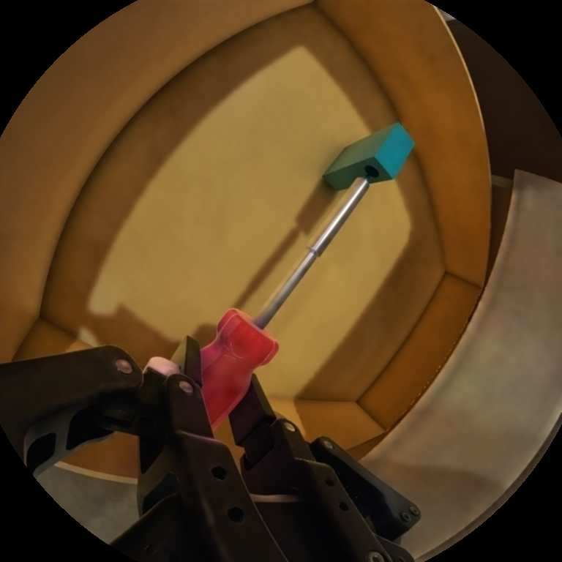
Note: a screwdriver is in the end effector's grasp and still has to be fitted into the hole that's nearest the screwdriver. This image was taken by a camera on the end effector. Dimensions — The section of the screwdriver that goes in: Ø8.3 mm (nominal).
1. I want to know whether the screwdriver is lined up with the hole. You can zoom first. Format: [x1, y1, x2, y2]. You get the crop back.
[300, 130, 400, 230]
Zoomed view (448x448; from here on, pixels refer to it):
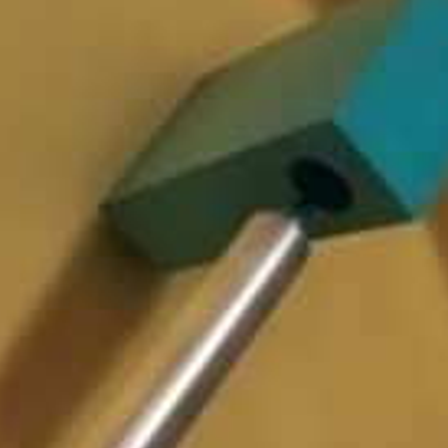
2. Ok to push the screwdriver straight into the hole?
No. Swing the screwdriver's rear end 6.7° further from the camera, pivoting on its leading end. Then slide it straight in.
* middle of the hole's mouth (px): (320, 186)
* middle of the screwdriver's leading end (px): (305, 203)
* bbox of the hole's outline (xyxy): [287, 158, 353, 213]
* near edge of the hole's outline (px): (332, 168)
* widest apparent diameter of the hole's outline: 75 px
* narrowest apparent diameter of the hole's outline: 40 px
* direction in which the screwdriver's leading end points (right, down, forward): [0.60, -0.80, 0.08]
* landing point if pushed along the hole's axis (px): (317, 185)
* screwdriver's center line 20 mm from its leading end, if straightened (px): (226, 318)
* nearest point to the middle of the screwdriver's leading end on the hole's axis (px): (308, 203)
